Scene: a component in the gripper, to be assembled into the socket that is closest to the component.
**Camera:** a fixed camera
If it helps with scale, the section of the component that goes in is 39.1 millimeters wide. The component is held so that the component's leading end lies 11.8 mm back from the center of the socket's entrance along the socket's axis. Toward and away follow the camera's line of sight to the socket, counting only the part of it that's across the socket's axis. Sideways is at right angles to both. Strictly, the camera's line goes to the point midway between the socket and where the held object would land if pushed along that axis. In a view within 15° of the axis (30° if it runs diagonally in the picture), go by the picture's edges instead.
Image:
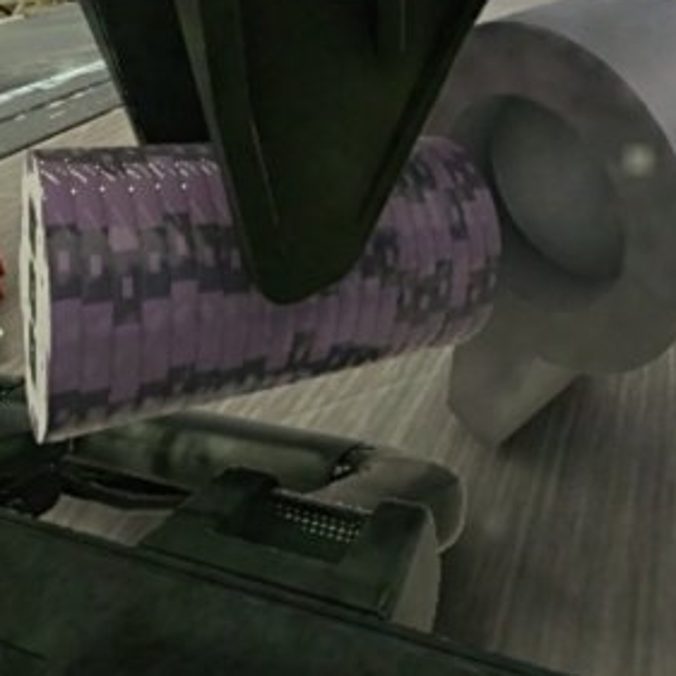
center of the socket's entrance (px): [525, 205]
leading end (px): [436, 239]
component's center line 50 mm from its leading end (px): [161, 275]
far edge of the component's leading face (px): [389, 265]
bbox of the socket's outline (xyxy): [444, 93, 624, 312]
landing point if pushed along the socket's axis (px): [479, 215]
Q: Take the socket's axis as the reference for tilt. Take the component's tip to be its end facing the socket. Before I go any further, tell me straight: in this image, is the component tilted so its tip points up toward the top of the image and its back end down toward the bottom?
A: No
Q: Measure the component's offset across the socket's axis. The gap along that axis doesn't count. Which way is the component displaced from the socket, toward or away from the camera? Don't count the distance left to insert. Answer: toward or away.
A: away
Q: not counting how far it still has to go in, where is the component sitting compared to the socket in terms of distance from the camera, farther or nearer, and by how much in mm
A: farther, 13.6 mm
